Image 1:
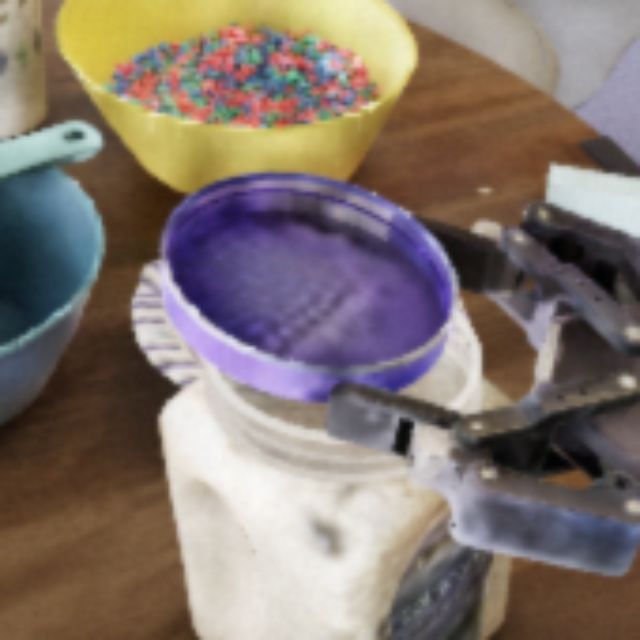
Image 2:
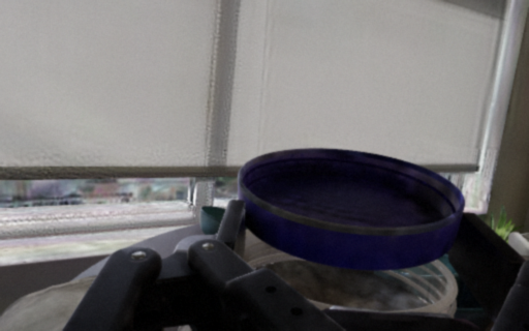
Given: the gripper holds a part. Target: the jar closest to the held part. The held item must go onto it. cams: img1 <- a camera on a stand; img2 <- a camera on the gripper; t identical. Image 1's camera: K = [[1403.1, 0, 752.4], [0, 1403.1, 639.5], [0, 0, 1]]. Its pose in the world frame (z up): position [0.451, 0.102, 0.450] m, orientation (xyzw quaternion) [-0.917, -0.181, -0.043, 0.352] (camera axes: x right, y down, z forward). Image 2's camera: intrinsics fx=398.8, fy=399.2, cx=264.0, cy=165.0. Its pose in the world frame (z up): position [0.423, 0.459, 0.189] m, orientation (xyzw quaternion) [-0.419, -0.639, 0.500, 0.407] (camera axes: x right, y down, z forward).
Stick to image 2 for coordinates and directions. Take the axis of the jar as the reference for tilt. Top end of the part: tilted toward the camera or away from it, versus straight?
Toward
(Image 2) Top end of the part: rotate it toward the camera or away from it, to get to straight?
Away
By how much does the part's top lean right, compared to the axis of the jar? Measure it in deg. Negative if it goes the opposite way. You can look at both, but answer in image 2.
-1
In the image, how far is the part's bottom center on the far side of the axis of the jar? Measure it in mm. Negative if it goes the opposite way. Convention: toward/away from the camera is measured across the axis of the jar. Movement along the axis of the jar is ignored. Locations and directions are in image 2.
11.9
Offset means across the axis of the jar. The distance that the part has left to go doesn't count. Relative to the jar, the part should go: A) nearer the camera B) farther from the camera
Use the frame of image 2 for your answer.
A
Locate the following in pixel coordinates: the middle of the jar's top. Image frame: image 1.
[346, 346]
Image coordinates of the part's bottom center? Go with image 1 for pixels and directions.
[309, 303]
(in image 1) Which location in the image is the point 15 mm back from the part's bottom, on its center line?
[315, 269]
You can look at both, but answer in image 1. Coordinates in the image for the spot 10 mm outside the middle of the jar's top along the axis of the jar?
[345, 323]
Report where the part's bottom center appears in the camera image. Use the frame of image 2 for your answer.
[341, 213]
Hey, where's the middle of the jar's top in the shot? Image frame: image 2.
[339, 254]
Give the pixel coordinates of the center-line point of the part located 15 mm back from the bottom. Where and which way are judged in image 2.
[345, 181]
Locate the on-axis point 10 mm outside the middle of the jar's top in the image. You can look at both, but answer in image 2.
[342, 231]
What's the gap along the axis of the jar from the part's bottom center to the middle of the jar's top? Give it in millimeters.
14.4 mm
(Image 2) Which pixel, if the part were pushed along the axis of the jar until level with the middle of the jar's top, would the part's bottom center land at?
[337, 244]
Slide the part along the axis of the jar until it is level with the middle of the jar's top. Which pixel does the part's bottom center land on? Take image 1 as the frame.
[311, 338]
